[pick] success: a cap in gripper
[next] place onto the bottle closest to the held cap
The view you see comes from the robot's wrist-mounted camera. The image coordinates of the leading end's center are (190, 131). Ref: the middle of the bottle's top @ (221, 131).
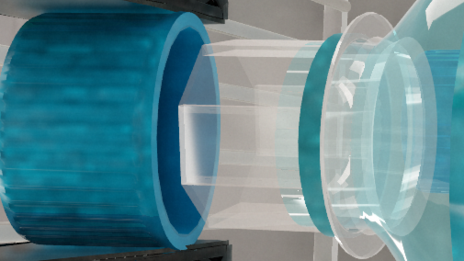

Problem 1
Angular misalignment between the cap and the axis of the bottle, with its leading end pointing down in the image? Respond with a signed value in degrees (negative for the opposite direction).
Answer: -1

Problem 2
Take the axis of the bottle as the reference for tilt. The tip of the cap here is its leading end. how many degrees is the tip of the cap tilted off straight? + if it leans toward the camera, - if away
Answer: -11°

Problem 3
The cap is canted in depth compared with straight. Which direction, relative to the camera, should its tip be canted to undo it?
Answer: Toward the camera

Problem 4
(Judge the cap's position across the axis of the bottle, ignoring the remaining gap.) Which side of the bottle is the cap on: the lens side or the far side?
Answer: the lens side

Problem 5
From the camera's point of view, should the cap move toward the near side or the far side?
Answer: Toward the far side.
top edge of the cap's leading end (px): (192, 11)
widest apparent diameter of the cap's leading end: 239 px
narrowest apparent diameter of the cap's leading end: 67 px
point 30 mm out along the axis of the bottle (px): (21, 126)
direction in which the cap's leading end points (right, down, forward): [1.00, 0.01, 0.00]
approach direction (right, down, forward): [0.98, 0.02, -0.19]
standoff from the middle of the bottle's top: 3 mm
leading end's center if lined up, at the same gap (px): (202, 131)
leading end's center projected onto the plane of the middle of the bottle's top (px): (209, 131)
